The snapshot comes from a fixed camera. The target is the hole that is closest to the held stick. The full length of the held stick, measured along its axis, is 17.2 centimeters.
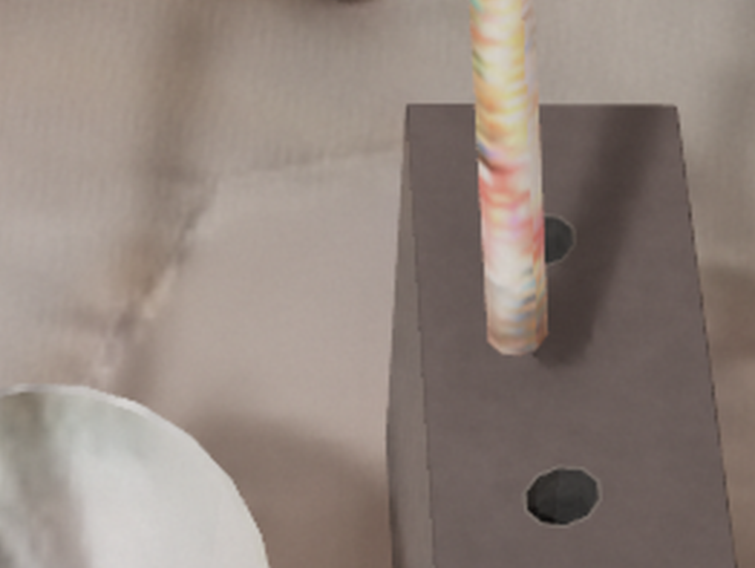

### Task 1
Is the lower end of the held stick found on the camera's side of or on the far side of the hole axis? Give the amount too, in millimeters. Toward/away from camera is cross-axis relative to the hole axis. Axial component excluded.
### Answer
Far side, 3.4 mm
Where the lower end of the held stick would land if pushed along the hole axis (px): [507, 459]
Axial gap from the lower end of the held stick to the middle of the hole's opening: 14.1 mm
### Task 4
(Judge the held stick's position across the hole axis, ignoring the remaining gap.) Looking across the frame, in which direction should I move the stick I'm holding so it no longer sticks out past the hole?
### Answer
To the right.
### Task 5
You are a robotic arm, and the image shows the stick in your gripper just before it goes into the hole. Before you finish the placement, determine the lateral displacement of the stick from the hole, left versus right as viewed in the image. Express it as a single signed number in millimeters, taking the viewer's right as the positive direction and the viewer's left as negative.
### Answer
-4.6 mm
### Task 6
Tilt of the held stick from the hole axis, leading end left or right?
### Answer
Right
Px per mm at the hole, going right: 12.8
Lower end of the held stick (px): [517, 336]
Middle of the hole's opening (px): [562, 496]
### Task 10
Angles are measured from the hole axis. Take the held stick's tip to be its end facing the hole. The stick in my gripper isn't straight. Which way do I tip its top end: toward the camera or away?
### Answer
Away from the camera.
